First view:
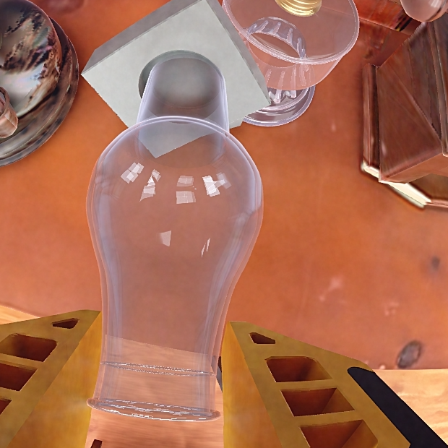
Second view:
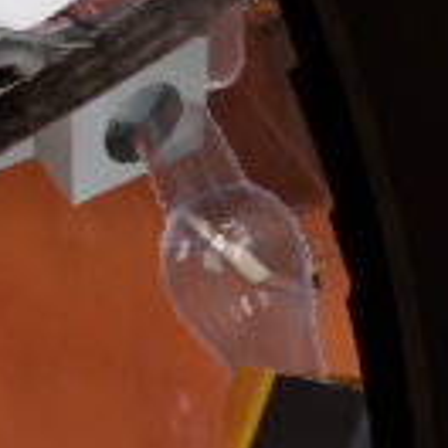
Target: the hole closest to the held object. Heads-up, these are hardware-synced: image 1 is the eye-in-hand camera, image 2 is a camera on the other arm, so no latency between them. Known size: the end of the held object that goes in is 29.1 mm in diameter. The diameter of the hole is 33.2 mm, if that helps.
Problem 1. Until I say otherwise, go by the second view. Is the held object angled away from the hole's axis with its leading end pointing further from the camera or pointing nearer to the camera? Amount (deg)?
6 degrees nearer

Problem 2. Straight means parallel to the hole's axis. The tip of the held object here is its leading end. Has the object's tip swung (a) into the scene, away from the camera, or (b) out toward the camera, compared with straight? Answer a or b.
b

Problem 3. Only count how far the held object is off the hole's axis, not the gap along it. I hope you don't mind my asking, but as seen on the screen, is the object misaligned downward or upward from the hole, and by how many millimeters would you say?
Upward, 7.0 mm
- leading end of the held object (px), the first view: x=186, y=83
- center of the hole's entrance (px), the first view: x=181, y=88
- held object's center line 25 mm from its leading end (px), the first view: x=181, y=137
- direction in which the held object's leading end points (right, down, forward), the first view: [0.09, -0.85, 0.52]
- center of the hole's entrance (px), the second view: x=143, y=123
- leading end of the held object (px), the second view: x=170, y=124
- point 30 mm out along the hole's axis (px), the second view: x=196, y=192
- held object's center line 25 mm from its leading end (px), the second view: x=204, y=195
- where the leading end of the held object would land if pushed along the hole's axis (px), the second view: x=157, y=108
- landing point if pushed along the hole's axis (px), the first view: x=187, y=74
